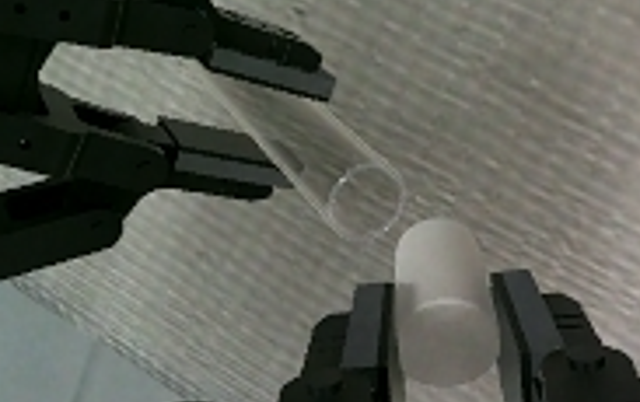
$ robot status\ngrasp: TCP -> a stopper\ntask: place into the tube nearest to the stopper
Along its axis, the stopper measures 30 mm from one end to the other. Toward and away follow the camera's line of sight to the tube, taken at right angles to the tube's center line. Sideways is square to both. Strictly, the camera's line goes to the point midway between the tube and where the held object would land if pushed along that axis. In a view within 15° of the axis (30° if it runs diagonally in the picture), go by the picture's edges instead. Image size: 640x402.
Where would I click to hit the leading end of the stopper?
[436, 249]
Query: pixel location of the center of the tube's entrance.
[368, 203]
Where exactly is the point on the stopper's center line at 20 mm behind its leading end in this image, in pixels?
[443, 311]
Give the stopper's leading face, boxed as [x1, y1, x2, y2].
[396, 215, 477, 282]
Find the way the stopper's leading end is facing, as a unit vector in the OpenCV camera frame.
[-0.06, -0.47, 0.88]
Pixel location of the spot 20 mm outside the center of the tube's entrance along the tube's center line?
[408, 242]
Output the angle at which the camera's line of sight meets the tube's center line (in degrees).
37.2
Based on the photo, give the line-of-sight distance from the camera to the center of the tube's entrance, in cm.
21.1 cm
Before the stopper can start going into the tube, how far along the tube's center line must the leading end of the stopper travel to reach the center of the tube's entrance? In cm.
3.35 cm
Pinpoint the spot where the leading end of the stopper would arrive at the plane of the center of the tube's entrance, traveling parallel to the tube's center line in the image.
[365, 181]
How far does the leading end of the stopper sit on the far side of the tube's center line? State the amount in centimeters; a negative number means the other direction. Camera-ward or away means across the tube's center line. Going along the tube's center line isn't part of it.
-0.49
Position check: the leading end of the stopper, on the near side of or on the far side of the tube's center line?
Near side
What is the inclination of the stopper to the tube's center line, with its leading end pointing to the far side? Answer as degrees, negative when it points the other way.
14.8
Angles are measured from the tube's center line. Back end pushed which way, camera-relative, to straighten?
Away from the camera.
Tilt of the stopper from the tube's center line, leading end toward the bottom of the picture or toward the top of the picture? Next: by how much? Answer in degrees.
21.5 degrees up
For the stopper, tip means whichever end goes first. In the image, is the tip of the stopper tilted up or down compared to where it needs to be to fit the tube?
up
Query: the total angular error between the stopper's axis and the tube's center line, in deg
25.9
